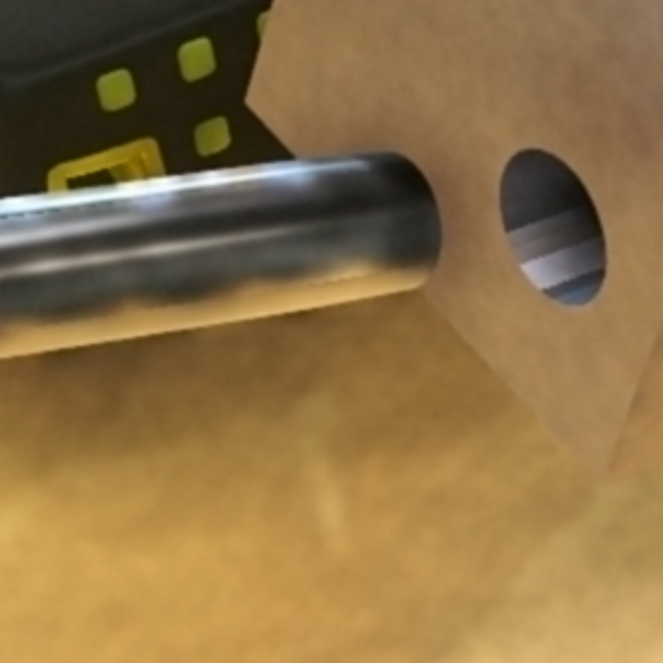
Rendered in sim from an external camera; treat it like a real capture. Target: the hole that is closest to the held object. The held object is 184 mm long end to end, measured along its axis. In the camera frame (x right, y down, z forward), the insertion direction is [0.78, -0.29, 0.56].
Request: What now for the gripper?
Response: Tilt the held object's rear end 9.3 deg toward the bottom of the picture and 4.8 deg further from the camera, pivoting on its leading end. Shift the held object 3.3 mm toward the bottom of the picture and 1.8 mm nearer to the camera. Then guide it straight in.
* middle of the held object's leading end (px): [396, 220]
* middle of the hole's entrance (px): [552, 227]
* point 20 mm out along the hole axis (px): [274, 327]
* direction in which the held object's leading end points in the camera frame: [0.77, -0.12, 0.62]
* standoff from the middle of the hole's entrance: 8.8 mm
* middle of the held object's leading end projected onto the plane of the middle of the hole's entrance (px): [515, 179]
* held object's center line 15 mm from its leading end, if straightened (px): [182, 295]
